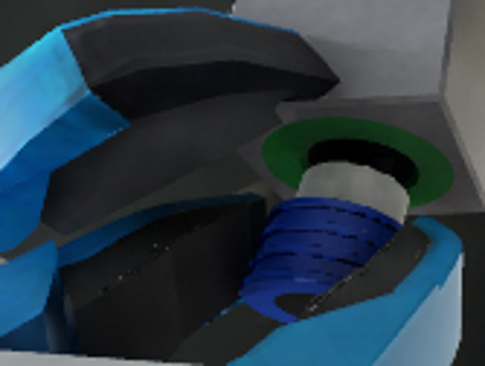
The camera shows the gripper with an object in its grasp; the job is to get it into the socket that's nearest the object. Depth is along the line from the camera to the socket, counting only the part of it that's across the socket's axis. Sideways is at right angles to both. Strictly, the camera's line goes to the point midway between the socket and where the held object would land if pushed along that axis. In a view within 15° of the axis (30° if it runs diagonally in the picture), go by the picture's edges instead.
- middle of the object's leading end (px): (357, 188)
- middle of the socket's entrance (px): (360, 168)
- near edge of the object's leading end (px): (362, 163)
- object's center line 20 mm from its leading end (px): (339, 247)
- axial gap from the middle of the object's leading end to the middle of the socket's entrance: 7.1 mm
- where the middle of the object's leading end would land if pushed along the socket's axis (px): (361, 168)
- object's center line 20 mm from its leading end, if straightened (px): (346, 248)
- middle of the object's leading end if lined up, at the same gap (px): (357, 188)
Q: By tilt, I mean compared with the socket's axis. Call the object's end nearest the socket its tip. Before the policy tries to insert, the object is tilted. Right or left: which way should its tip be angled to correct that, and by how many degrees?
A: Left, 6 degrees
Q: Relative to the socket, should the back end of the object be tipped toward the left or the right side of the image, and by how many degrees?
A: Toward the right side, 6 degrees
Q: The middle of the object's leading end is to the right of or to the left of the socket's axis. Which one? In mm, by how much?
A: 0.1 mm right
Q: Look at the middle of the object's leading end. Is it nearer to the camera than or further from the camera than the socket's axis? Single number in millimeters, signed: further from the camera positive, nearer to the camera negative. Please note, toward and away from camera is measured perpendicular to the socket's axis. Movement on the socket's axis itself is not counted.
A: -0.1
